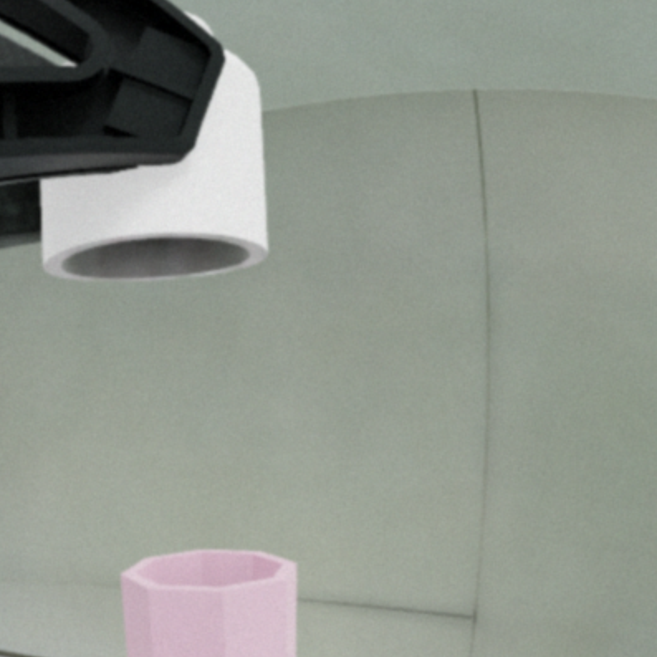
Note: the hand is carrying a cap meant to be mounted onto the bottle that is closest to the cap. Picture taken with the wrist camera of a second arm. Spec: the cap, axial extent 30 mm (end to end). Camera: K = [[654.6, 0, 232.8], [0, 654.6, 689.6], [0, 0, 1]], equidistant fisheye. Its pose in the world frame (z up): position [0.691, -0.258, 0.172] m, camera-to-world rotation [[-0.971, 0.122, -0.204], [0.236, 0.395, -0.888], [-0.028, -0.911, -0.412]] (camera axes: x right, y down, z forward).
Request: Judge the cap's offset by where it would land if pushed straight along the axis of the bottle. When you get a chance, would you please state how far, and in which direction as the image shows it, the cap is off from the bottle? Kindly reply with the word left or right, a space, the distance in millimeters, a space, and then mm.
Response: left 4.3 mm
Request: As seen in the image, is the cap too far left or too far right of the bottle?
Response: Too far left
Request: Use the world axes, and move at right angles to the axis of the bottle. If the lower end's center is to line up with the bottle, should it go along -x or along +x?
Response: -x
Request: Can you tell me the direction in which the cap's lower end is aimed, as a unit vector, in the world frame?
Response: [-0.01, -0.01, -1.00]
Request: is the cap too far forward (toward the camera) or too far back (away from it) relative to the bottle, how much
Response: too far back, 5.3 mm
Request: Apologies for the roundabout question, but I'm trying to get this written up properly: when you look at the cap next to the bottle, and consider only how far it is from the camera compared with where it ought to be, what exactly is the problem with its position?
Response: It's too far from the camera
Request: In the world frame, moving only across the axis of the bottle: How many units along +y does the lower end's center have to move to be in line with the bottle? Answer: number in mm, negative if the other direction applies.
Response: +5.9
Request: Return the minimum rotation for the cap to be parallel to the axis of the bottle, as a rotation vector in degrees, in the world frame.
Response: [1, -1, 0]
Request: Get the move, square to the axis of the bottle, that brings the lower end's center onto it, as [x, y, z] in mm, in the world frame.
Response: [-3.4, 5.9, 0.0]
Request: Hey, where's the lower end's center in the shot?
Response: [155, 260]
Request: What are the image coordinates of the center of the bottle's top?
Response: [208, 567]
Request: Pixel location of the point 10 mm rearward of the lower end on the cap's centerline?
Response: [152, 177]
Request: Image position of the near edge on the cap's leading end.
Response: [150, 233]
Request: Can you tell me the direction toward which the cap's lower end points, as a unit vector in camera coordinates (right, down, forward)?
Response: [0.04, 0.90, 0.43]
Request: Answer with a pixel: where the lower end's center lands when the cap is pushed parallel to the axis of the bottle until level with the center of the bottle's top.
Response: [168, 558]
